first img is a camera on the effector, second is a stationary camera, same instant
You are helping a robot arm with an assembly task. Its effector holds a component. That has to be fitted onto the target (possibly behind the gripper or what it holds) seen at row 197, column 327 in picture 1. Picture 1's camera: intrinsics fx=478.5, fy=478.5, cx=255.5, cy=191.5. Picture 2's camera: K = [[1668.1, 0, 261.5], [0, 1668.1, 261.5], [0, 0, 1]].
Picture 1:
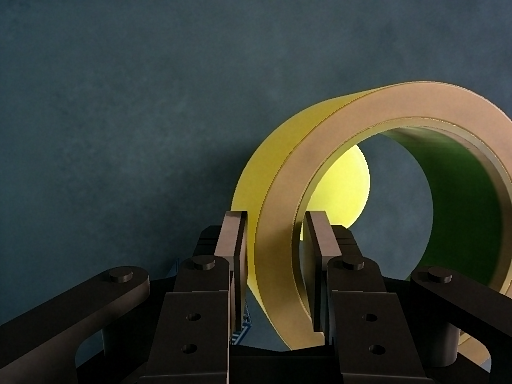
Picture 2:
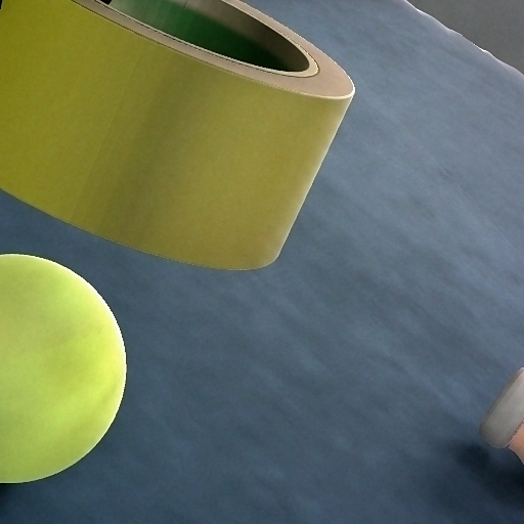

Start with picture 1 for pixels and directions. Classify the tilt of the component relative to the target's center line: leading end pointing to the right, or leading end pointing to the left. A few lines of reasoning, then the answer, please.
Leading end at (352, 218)
30 mm back along its center line: (384, 231)
If it were straight, that would be at (380, 243)
The difference has a component of 3.5 px to the right
At about 2.62 px/mm, that's 3.5 / 2.62 = 1.3 mm
Its tail end leans asin(1.3 / 30) = 2° that way, so its leading end points to the left
Answer: left

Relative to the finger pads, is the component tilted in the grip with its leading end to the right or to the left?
left

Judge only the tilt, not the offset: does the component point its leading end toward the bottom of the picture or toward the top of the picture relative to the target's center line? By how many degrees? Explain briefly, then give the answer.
Leading end at (352, 218)
30 mm back along its center line: (384, 231)
If it were straight, that would be at (380, 243)
The difference has a component of 11.1 px toward the top of the picture
At about 2.61 px/mm, that's 11.1 / 2.61 = 4.3 mm
Its tail end leans asin(4.3 / 30) = 8° that way, so its leading end points toward the bottom of the picture
Answer: down, 8°
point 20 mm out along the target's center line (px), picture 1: (340, 209)
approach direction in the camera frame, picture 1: [-0.16, -0.25, 0.96]
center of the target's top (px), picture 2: (54, 279)
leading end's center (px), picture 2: (104, 173)
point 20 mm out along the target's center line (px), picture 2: (82, 221)
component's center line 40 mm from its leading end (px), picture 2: (161, 38)
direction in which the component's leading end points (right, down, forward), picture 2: [-0.40, 0.87, 0.30]
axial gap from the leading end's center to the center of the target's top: 35.5 mm
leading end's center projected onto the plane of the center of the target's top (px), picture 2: (53, 277)
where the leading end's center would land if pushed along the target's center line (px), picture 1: (327, 196)

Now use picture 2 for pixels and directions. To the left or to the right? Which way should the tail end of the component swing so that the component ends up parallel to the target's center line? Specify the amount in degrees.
right, 3°

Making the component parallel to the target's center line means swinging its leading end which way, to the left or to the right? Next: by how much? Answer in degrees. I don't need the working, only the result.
left, 3°
